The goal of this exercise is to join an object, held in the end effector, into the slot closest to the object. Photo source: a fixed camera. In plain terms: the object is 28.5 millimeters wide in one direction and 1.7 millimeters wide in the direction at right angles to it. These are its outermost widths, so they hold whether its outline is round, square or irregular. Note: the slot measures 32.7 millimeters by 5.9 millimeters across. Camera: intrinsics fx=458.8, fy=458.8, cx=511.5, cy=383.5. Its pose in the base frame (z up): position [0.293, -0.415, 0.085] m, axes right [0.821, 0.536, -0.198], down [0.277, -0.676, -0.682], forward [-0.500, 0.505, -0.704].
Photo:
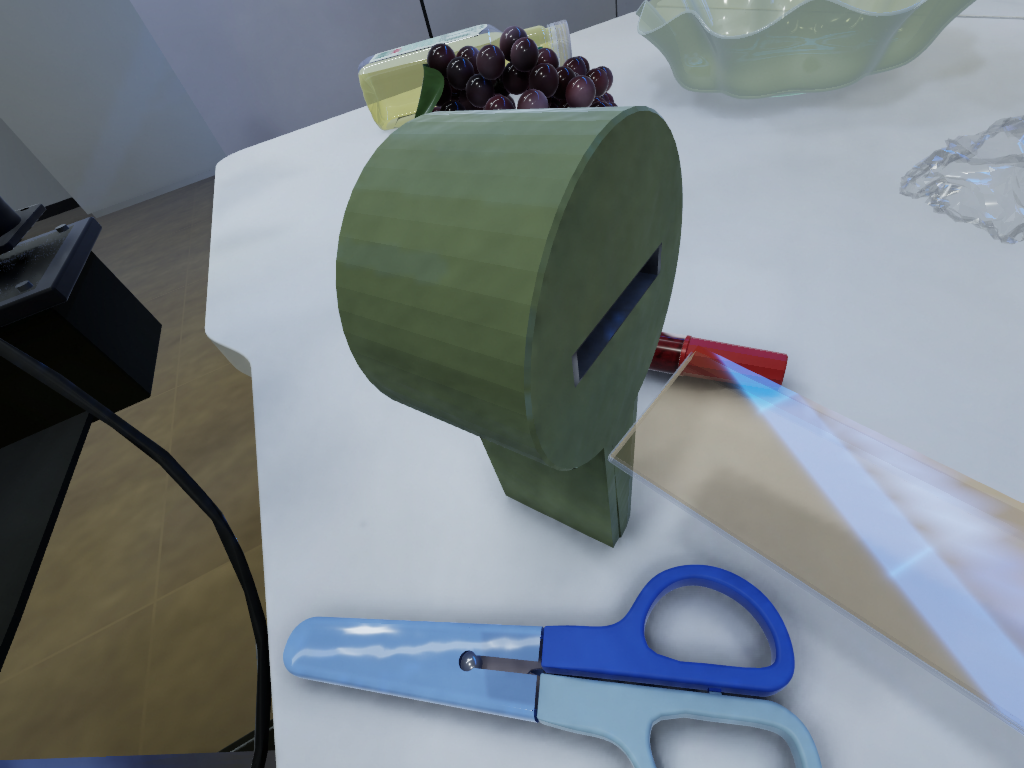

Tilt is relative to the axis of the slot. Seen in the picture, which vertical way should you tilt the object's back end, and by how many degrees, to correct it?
Up, 13.3°
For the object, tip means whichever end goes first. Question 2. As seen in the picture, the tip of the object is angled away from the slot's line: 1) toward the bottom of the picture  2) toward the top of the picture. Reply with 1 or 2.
2
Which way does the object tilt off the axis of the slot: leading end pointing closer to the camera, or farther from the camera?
Closer
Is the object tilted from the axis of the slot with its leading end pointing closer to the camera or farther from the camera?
Closer
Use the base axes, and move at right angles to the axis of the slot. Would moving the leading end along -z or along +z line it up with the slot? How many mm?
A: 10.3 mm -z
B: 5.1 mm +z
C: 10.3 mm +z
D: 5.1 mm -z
C
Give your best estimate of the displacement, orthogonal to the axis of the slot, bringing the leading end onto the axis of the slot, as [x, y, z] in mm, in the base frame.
[0.0, 8.6, 10.3]
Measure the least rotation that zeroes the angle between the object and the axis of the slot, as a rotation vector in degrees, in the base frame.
[0, -11, 8]
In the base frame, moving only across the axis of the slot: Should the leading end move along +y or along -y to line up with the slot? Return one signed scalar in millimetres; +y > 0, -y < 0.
8.6
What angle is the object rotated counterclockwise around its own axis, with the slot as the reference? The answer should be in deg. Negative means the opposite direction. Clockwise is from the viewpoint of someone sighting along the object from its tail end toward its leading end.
4.2
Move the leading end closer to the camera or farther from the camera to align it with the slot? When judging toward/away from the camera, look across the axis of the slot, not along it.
Closer
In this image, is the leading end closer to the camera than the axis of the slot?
No
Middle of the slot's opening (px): (622, 308)
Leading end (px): (655, 398)
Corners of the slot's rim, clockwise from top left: (658, 247), (657, 275), (579, 380), (576, 351)
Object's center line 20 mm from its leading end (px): (774, 465)
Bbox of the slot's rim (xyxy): [576, 247, 658, 380]
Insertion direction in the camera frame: [-0.82, -0.28, 0.50]
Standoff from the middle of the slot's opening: 9.3 mm
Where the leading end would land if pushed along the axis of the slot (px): (604, 383)
